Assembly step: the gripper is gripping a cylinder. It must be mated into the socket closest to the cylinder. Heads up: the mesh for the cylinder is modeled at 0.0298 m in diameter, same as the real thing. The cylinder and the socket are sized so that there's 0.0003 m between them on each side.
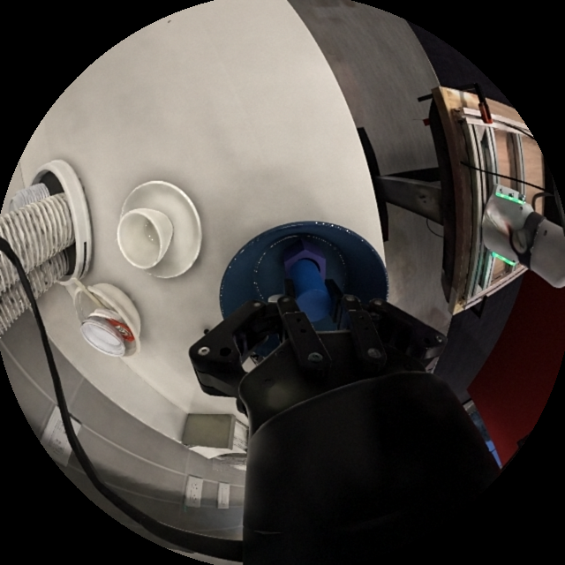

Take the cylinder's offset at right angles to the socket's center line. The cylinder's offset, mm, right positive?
-2.5 mm
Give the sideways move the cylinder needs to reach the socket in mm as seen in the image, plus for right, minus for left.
+2.5 mm
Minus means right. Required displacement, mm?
-2.5 mm
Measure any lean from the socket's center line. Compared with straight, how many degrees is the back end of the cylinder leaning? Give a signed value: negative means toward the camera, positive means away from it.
-2°
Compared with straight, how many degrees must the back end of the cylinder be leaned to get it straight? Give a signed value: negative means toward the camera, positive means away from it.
+2°
